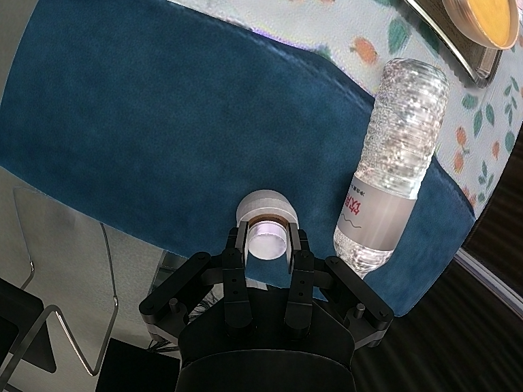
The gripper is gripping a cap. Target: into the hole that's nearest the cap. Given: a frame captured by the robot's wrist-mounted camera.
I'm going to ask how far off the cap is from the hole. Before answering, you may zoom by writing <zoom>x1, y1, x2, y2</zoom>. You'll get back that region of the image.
<zoom>230, 170, 330, 270</zoom>
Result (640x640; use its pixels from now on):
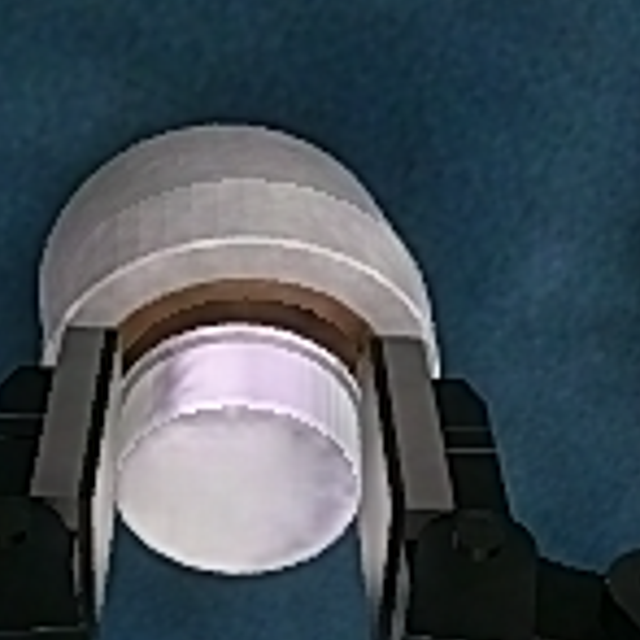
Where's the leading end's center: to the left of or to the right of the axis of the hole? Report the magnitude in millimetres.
Left, 0.3 mm
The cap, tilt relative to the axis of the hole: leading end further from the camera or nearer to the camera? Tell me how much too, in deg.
Further, 2.6°
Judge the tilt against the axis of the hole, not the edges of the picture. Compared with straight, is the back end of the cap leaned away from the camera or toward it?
Toward the camera
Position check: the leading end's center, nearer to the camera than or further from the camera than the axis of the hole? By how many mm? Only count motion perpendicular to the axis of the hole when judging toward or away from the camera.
Nearer, 1.7 mm
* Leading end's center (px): (239, 417)
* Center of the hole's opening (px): (240, 393)
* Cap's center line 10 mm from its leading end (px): (237, 474)
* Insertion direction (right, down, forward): [-0.02, -0.61, 0.79]
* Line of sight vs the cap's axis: 43.5°
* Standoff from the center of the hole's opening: 6.0 mm
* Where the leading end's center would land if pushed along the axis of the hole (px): (237, 384)
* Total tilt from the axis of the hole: 4.0°
